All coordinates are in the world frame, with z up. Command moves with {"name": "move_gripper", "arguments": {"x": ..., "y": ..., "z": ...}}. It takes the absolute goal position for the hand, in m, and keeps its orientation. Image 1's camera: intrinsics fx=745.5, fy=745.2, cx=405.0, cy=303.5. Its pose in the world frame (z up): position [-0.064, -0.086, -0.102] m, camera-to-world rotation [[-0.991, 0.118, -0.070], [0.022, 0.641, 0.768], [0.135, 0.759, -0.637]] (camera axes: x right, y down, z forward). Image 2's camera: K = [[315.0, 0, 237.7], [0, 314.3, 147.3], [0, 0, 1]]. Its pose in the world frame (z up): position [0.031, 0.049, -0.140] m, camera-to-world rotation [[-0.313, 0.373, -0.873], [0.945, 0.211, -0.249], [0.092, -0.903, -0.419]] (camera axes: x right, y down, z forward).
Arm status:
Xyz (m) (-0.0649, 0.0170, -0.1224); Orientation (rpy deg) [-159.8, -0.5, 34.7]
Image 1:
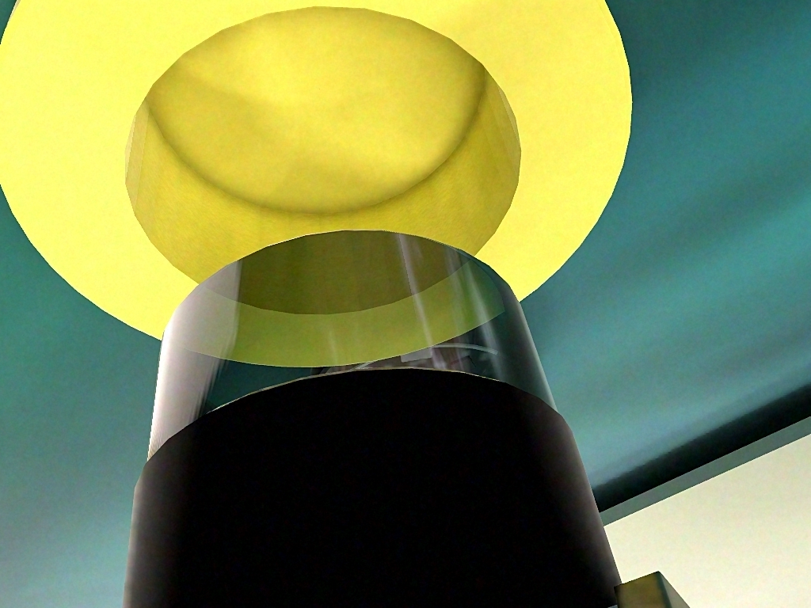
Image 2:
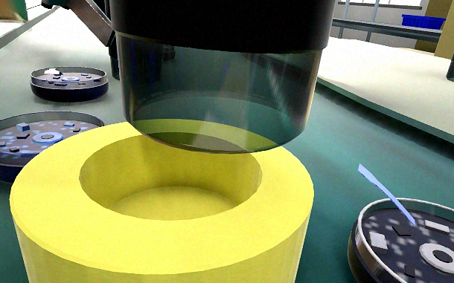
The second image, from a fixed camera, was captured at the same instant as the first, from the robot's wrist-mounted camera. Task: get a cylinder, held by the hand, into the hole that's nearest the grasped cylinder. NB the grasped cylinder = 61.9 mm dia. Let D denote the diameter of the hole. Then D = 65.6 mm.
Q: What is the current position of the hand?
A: (-0.0649, 0.0170, -0.1224)
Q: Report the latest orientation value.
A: [-159.8, -0.5, 34.7]
